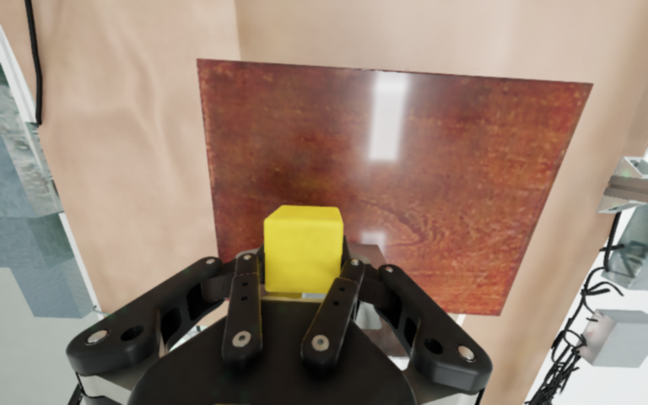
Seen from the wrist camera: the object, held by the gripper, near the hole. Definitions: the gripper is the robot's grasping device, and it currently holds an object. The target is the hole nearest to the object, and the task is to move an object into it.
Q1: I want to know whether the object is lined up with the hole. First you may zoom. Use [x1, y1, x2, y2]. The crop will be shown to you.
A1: [230, 120, 510, 400]
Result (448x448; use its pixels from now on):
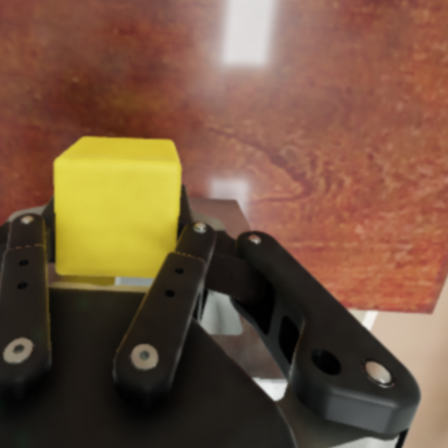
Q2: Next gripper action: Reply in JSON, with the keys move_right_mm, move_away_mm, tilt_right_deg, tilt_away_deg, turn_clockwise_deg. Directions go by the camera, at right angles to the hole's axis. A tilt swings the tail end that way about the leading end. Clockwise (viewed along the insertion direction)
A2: {"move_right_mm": 24.8, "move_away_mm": -14.3, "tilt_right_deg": 0, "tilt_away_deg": -8, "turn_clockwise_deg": 0}
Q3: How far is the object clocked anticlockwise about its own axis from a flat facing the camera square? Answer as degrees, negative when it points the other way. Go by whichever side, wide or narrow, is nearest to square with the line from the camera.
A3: -5
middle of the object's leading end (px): (120, 247)
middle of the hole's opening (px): (172, 281)
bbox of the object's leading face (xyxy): [54, 223, 175, 281]
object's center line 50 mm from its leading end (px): (123, 148)
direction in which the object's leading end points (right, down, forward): [-0.04, 0.99, 0.16]
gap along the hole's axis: 5.9 mm
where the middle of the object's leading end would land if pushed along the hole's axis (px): (120, 257)
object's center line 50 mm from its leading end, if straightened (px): (122, 152)
